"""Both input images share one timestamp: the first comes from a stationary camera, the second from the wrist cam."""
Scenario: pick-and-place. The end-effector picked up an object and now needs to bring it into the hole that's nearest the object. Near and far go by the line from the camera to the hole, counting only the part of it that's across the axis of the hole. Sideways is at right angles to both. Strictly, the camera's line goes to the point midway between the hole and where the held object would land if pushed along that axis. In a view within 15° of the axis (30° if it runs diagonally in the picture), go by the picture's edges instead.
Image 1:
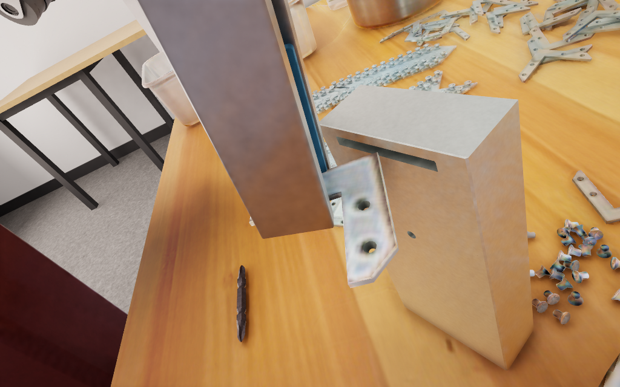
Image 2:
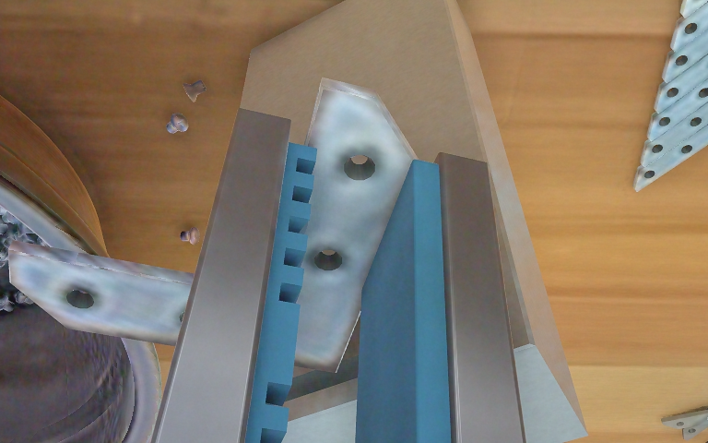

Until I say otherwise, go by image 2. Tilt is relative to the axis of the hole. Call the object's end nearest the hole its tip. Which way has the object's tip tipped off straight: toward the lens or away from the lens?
Toward the lens, by 2°.
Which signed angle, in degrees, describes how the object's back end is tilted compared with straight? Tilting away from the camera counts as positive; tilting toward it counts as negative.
+2°
